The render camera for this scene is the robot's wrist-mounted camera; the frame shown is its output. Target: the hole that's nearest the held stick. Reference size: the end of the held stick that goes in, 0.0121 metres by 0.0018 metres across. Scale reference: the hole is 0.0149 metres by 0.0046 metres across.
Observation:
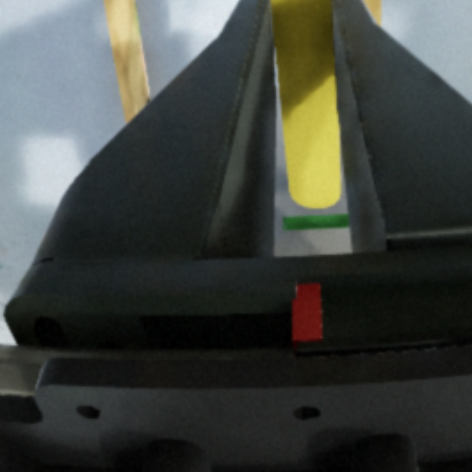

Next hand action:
Turn the held stick 4 degrees counterclockwise, as seen from its rear end. Then slide it straight in.

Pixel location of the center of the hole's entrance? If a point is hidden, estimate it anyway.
[317, 222]

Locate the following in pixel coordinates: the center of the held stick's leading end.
[317, 206]

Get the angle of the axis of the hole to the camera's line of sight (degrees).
50 degrees

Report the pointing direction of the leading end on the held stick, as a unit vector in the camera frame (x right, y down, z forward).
[0.05, 0.87, 0.48]

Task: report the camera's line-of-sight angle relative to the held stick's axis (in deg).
51 degrees

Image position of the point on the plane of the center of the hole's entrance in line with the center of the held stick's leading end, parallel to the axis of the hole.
[317, 221]
